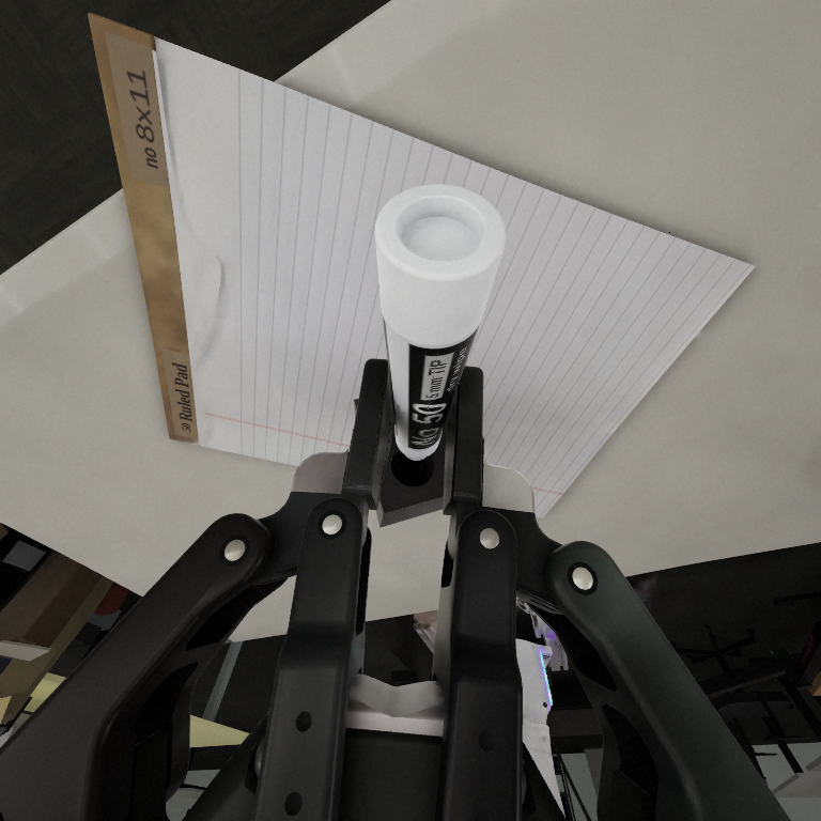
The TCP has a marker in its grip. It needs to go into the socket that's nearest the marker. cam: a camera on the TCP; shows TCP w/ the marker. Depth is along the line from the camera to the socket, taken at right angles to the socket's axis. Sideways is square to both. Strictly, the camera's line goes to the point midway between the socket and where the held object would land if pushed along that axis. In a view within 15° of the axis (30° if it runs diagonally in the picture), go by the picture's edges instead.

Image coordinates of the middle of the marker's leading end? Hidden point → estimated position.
[416, 446]
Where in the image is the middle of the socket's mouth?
[413, 464]
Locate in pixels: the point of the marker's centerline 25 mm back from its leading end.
[418, 426]
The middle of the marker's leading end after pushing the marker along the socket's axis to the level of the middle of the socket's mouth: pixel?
[413, 454]
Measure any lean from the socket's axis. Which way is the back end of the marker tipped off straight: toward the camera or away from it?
The back end is tipped toward the camera.
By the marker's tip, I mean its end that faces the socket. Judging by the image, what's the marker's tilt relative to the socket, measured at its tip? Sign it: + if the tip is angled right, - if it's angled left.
3.9°
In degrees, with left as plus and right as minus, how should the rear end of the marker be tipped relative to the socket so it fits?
-3.9°
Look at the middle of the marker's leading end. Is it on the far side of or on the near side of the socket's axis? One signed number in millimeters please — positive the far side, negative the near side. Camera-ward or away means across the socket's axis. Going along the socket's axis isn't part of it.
4.6
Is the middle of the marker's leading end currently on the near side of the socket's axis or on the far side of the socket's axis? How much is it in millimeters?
4.6 mm to the far side
